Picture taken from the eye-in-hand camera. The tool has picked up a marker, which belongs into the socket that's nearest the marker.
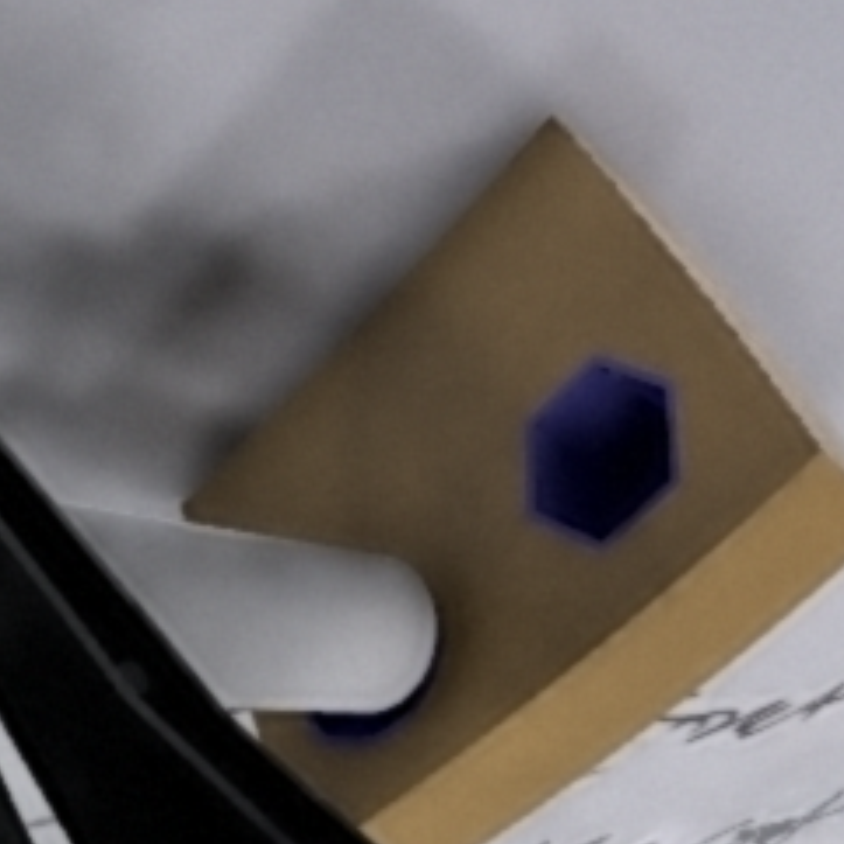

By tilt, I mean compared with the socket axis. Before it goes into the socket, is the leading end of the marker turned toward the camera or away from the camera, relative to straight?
away
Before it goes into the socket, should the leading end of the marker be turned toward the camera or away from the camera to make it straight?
toward
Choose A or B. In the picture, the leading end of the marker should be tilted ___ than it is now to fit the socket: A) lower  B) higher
A
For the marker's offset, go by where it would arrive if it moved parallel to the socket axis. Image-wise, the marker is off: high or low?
High
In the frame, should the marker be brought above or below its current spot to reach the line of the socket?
Below
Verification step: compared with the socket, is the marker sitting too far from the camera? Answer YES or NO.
NO
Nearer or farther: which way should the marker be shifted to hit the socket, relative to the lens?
Farther
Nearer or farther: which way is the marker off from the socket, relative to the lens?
Nearer
